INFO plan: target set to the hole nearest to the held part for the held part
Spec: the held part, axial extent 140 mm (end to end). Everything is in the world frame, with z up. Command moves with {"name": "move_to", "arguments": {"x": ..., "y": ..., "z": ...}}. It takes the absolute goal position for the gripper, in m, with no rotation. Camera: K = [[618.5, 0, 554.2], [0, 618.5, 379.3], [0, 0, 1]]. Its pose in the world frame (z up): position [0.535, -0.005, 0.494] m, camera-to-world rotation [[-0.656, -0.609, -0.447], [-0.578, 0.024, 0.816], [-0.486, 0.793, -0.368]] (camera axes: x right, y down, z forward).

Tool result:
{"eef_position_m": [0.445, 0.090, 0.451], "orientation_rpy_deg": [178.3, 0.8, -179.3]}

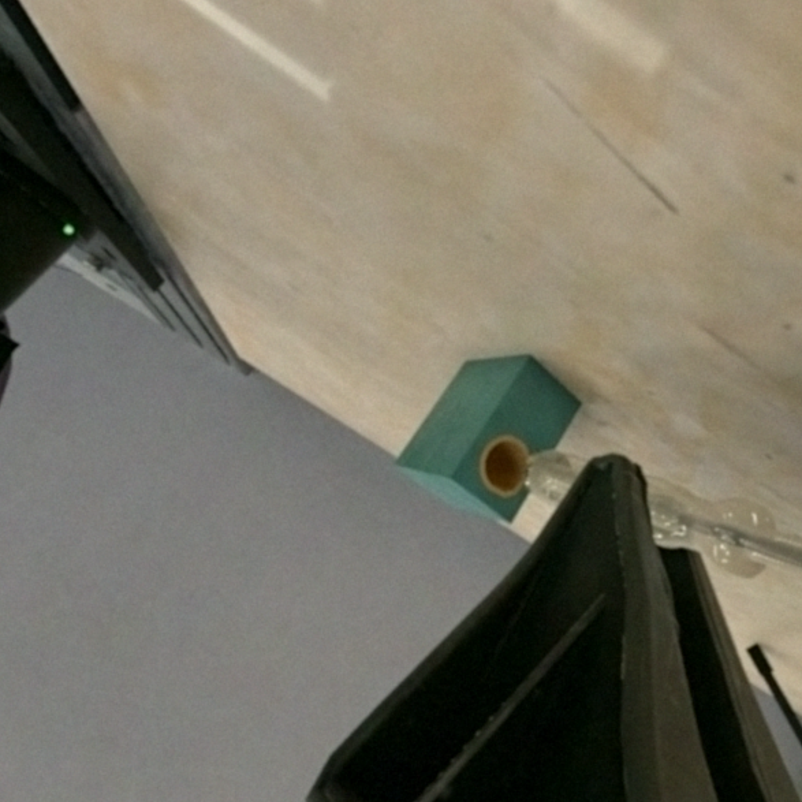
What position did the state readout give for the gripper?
[0.445, 0.090, 0.451]

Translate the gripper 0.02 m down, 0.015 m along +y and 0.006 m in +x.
{"name": "move_to", "arguments": {"x": 0.451, "y": 0.105, "z": 0.431}}
